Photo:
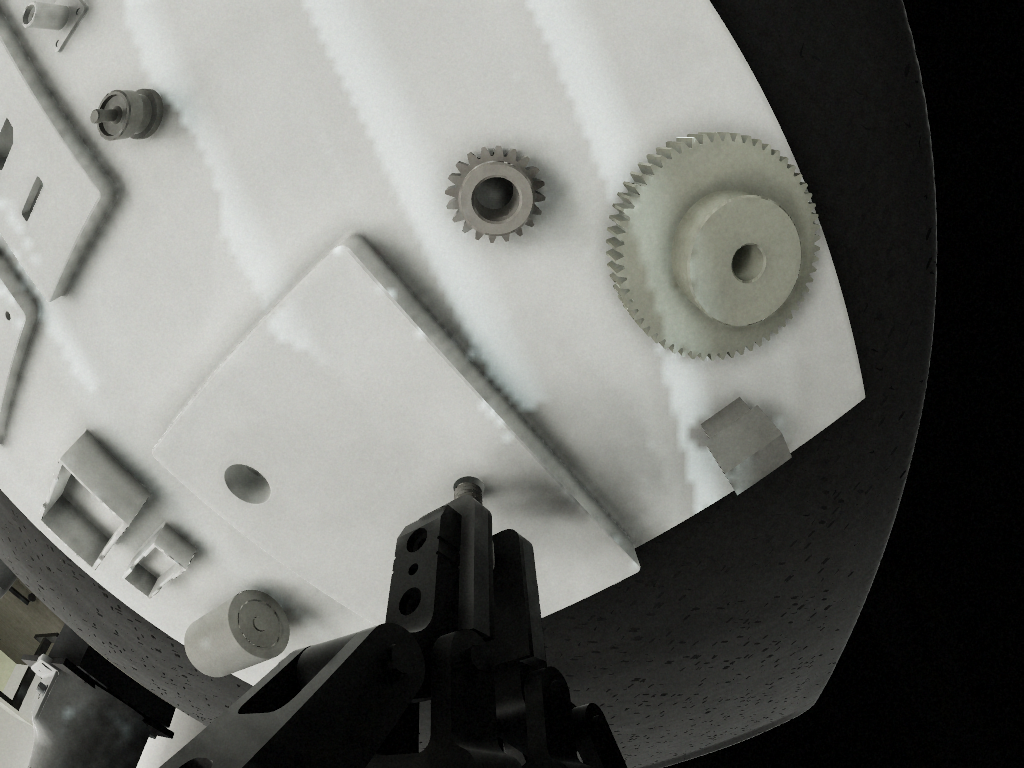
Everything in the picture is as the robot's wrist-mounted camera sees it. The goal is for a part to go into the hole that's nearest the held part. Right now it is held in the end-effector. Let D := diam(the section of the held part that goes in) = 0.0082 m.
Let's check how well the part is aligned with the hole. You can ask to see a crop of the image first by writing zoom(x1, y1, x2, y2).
zoom(430, 430, 530, 530)
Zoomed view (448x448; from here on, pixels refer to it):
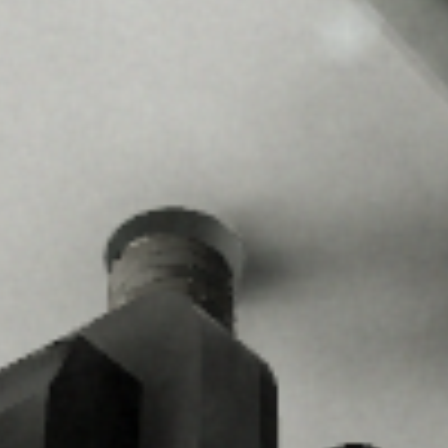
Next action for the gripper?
It's lined up and straight, so slide it straight in.
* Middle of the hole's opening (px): (174, 261)
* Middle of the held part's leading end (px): (170, 274)
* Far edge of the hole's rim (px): (173, 310)
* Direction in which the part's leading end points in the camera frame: [-0.08, -0.51, 0.86]
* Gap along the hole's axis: 1.3 mm
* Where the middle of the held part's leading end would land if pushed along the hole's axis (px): (170, 261)
